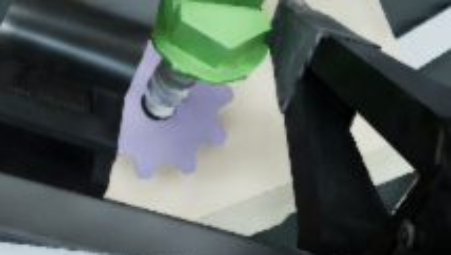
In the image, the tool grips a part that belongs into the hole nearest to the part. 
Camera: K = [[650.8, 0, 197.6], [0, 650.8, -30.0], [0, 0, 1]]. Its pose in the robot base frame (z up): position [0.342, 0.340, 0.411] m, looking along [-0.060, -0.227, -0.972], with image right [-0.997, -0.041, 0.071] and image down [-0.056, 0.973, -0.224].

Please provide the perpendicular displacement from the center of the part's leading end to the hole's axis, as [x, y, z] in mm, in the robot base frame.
[0.1, -0.6, 0.0]
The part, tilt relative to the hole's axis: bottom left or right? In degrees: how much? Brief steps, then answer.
Bottom at (160, 101)
50 mm back along its center line: (213, 21)
If it were straight, that would be at (163, 95)
The difference has a component of 51.0 px right
At about 3.93 px/mm, that's 51.0 / 3.93 = 13.0 mm
Its tail end leans asin(13.0 / 50) = 15° that way, so its bottom points left
So: Left, 15 degrees
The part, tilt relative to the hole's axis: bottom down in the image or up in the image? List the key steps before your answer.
Bottom at (160, 101)
50 mm back along its center line: (213, 21)
If it were straight, that would be at (163, 95)
The difference has a component of 76.8 px up in the image
At about 3.95 px/mm, that's 76.8 / 3.95 = 19.4 mm
Its tail end leans asin(19.4 / 50) = 23° that way, so its bottom points down in the image
So: Down
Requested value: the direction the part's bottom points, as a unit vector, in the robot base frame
[0.24, 0.40, -0.88]
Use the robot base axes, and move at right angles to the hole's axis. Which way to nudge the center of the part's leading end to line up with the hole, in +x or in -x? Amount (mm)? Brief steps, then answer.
Move right ≈ -0.1 mm, along [-1.00, -0.04, 0.00]
Move down in the image ≈ -0.6 mm, along [-0.04, 1.00, 0.00]
x: -0.1 × -1.0 + -0.6 × -0.04 = 0.1 mm
So: +x, 0.1 mm
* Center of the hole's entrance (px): (159, 101)
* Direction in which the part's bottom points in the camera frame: [-0.32, 0.57, 0.75]
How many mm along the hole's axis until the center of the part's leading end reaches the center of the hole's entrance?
Hard to tell when looking along the axis: roughly 4 to 29 mm. A side view would settle it.
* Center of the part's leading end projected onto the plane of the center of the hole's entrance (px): (159, 103)
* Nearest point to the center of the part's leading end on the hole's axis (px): (160, 99)
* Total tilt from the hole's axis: 28 degrees
